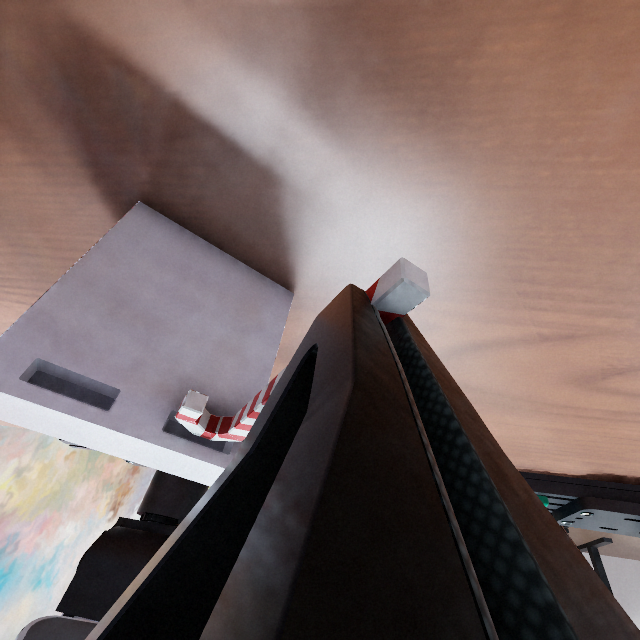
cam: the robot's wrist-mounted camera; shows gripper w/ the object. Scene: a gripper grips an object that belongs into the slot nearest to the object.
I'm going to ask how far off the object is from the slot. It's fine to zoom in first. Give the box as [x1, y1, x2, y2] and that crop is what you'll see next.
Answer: [110, 280, 370, 540]
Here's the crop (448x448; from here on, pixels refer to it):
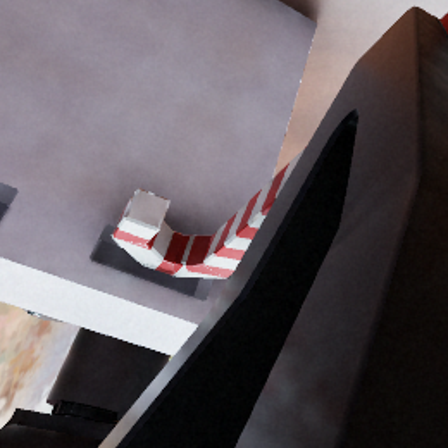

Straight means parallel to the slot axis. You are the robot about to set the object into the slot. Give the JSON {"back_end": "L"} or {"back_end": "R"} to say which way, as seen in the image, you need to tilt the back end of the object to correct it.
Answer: {"back_end": "R"}

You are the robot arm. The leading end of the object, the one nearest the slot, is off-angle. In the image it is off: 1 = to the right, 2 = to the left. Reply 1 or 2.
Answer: 1

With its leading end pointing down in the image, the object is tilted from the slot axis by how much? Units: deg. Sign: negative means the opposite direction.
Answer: 3

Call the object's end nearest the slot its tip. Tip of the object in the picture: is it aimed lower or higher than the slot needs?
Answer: lower

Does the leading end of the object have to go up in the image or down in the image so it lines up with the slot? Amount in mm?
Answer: Down, 1 mm

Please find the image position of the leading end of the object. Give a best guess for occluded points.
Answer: (164, 256)

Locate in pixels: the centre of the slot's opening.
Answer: (156, 263)

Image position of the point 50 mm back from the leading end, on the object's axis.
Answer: (260, 156)

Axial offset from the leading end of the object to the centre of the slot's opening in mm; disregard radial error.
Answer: 1 mm

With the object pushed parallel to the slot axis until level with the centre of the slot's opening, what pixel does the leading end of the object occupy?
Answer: (162, 257)

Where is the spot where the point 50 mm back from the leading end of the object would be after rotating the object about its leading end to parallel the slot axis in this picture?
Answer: (272, 174)

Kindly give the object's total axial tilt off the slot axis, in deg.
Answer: 4 degrees
